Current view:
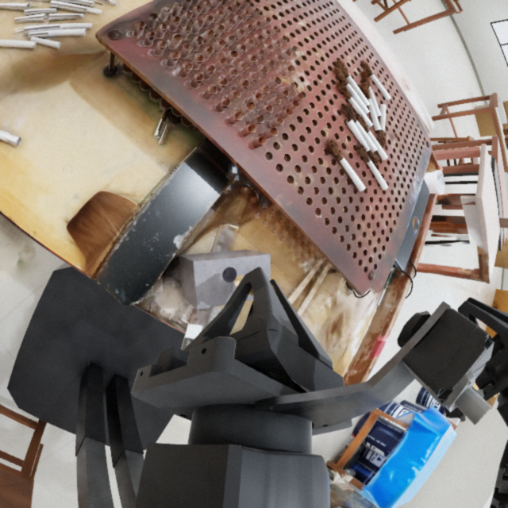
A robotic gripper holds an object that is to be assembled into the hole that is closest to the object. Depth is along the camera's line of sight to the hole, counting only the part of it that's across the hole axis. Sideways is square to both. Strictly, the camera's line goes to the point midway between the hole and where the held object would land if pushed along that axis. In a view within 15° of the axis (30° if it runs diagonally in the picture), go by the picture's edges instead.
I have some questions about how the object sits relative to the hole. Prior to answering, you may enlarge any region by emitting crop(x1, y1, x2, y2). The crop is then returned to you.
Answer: crop(180, 250, 280, 350)
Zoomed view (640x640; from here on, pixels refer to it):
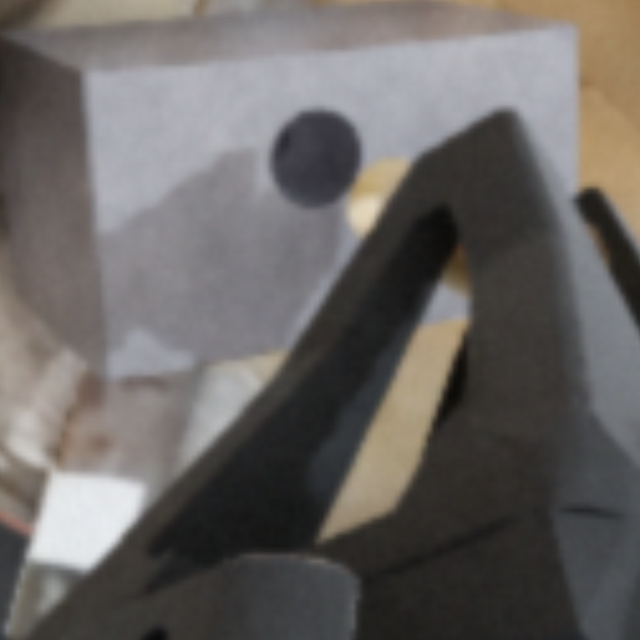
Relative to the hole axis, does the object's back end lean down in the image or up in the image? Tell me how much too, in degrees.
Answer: Can't tell exactly from this view: probably between 13 degrees up and 16 degrees down. I'd look again from closer, or from another side.
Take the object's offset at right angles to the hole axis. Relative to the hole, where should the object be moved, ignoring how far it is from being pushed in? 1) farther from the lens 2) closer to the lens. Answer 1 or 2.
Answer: 2
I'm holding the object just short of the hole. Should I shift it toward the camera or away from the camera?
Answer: I should shift it toward the camera.
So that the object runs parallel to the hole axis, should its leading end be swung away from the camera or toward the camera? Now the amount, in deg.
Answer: Unclear from this view: probably between 18 degrees toward and 11 degrees away. I'd look again from closer, or from another side.
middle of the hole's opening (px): [316, 158]
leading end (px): [387, 202]
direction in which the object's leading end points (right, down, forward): [-0.50, -0.12, 0.86]
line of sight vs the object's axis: 30 degrees
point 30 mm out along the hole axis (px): [428, 205]
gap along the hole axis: 13.7 mm
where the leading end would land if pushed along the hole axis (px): [338, 181]
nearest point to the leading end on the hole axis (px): [364, 178]
